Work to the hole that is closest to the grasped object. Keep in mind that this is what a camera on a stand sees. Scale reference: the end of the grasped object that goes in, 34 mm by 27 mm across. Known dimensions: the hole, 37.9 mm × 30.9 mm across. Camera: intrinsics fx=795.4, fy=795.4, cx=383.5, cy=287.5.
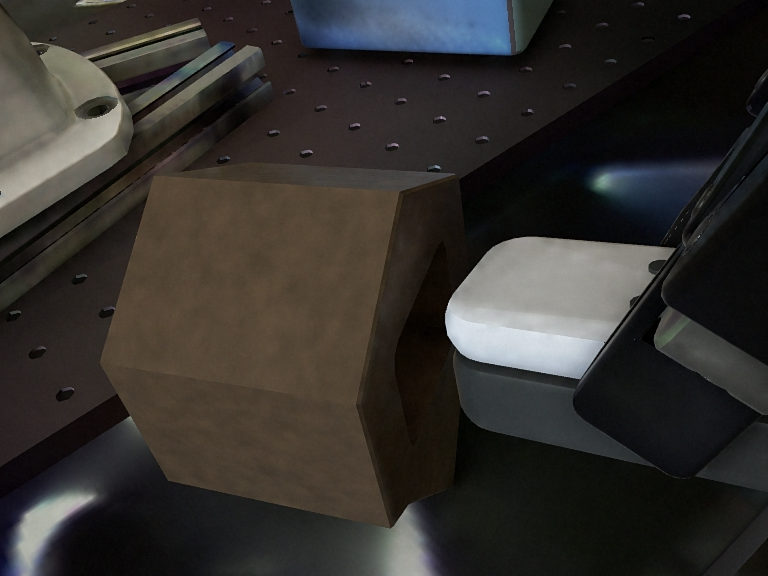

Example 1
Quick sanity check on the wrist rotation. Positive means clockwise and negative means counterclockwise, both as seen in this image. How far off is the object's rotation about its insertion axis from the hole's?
9°
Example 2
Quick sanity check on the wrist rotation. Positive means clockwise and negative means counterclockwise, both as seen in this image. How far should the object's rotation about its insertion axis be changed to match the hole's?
-9°
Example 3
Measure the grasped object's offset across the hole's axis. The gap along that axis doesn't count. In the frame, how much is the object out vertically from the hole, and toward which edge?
4.7 mm, toward the top edge
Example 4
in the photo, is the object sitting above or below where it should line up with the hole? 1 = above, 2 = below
1
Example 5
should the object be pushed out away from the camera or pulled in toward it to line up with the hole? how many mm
pushed out away from the camera, 9.5 mm
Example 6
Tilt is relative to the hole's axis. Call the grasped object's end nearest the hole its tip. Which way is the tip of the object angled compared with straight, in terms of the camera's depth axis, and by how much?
Away from the camera, 11°
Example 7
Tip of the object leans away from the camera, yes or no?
Yes
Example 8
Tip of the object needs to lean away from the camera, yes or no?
No
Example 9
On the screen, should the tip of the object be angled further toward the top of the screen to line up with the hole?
No
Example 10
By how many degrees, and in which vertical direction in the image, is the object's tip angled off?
2° up
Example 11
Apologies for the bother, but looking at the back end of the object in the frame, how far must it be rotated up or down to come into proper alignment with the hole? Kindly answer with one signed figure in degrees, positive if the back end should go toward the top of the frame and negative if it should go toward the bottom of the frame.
+2°
